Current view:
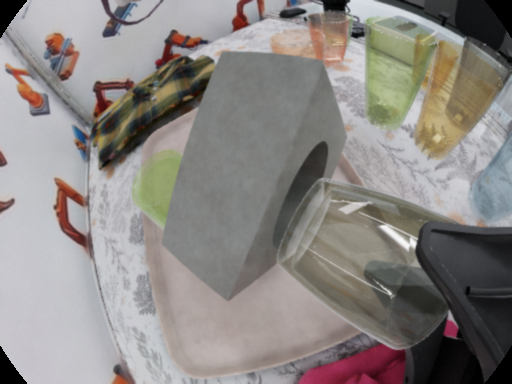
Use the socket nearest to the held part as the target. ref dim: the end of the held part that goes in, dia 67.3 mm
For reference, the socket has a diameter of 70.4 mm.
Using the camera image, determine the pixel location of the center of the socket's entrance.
(304, 197)

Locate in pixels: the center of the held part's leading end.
(302, 222)

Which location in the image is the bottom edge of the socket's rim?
(278, 248)

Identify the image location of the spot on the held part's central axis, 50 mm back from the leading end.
(382, 262)

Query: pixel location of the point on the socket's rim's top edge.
(327, 146)

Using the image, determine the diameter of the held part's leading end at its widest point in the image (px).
99 px

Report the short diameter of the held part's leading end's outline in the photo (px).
20 px

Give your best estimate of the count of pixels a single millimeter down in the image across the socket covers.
1.7

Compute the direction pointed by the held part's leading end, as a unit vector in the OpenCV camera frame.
[-0.80, -0.40, 0.45]

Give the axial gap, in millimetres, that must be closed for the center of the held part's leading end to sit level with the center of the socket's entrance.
7.3 mm

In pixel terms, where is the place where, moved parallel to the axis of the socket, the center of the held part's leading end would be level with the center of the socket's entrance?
(291, 216)

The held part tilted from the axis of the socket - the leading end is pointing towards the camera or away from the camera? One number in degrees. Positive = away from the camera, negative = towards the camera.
1.7

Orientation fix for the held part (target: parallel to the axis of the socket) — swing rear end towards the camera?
no

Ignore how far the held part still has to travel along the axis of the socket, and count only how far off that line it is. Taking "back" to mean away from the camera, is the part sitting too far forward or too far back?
too far forward

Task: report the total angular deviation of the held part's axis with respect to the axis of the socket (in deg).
1.7°
